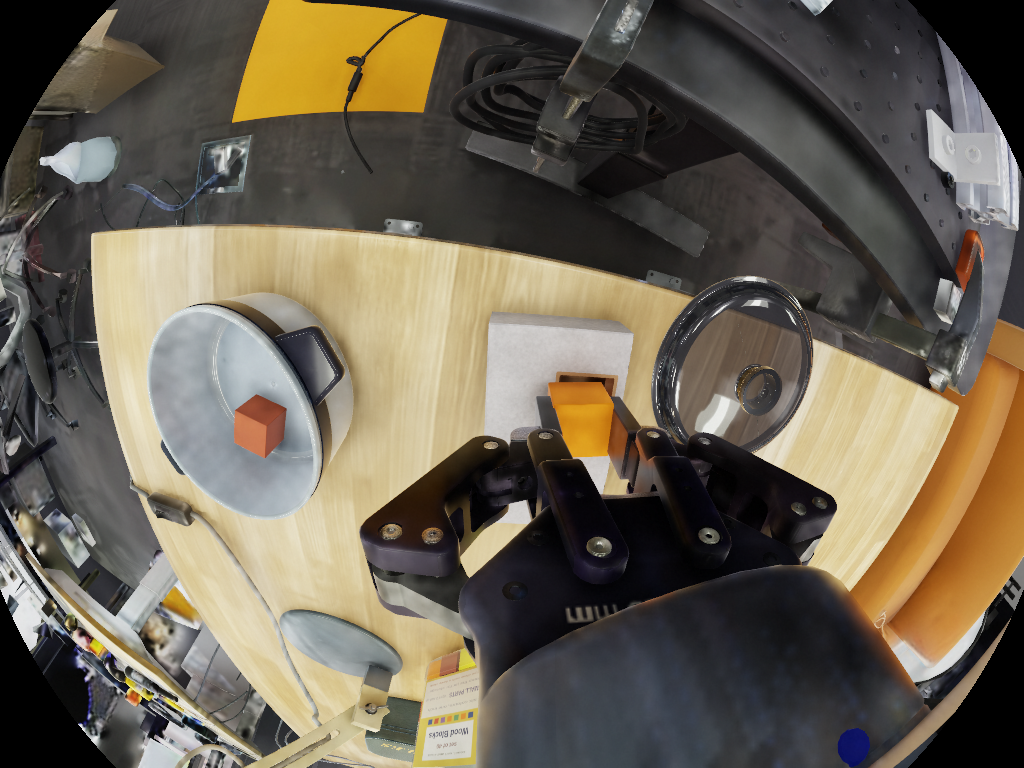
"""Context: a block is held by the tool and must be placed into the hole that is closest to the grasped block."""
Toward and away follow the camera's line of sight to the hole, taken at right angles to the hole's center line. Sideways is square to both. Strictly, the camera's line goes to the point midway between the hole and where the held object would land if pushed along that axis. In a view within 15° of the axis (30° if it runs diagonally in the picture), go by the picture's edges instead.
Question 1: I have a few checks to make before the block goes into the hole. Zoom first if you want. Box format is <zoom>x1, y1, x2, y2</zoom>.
<zoom>500, 340, 640, 480</zoom>
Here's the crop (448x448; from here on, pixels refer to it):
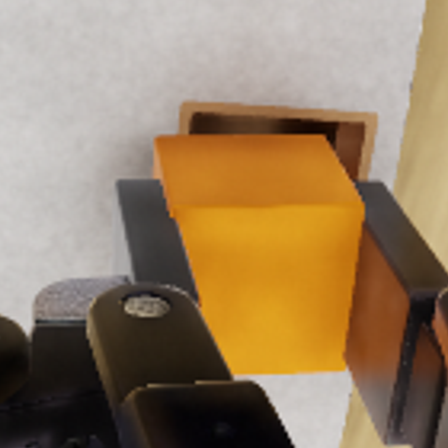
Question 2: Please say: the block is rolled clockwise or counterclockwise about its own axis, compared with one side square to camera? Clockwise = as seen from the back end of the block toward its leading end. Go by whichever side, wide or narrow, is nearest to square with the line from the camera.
Clockwise
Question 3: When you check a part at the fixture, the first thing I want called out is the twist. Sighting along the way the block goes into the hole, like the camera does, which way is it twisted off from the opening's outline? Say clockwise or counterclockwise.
counterclockwise
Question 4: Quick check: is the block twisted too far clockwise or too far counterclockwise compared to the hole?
counterclockwise
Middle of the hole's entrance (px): (268, 201)
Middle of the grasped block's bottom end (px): (235, 213)
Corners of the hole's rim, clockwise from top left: (191, 111), (367, 123), (338, 283), (171, 276)
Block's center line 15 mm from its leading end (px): (250, 257)
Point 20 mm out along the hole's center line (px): (292, 260)
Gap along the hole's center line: 1.2 mm
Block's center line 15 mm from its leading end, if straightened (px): (250, 258)
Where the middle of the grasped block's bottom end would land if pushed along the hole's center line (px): (234, 210)
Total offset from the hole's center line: 5.4 mm
